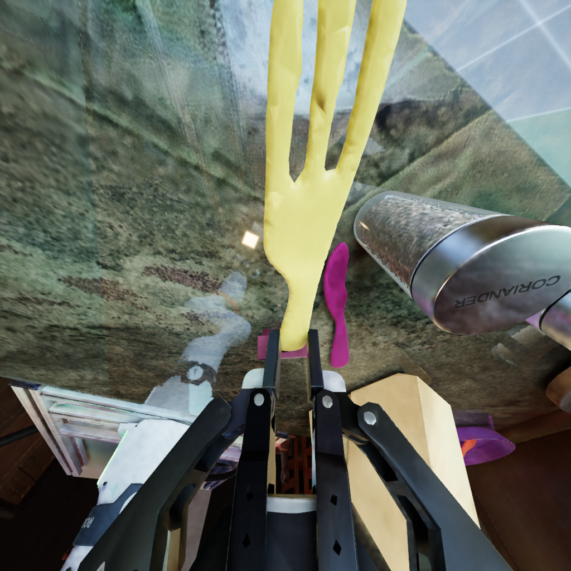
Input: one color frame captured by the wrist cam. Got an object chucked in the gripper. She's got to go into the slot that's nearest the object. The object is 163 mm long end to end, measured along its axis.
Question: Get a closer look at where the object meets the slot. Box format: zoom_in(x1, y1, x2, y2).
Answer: zoom_in(230, 290, 330, 390)
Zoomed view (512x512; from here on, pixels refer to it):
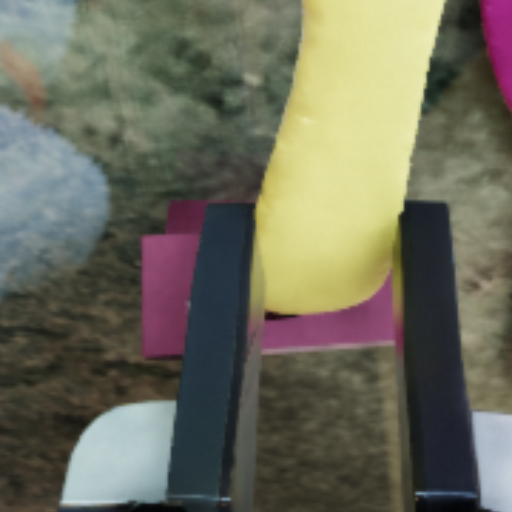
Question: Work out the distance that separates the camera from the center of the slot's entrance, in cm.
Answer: 16.3 cm
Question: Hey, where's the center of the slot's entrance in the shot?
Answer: (257, 302)
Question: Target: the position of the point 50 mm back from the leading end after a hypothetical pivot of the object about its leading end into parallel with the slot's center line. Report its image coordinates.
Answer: (330, 276)
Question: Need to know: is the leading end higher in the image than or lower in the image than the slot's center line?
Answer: lower
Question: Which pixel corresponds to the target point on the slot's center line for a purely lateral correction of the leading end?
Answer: (257, 301)
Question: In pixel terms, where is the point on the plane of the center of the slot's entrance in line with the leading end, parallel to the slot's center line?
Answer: (309, 307)
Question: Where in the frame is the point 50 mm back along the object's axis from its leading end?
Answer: (324, 181)
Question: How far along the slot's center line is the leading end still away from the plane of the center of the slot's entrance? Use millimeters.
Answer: Hard to tell from nearly end-on: roughly 0 to 16 mm. A look from the side would help.
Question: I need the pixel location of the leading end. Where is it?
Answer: (309, 307)
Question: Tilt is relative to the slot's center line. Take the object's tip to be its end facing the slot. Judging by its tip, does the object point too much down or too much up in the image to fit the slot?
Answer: down
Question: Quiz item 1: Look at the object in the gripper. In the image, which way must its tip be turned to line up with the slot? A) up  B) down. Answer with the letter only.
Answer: A
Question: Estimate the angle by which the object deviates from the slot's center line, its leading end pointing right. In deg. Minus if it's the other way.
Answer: 0
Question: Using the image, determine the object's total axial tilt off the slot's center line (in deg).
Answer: 13°
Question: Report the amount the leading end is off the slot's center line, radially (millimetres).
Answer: 9 mm
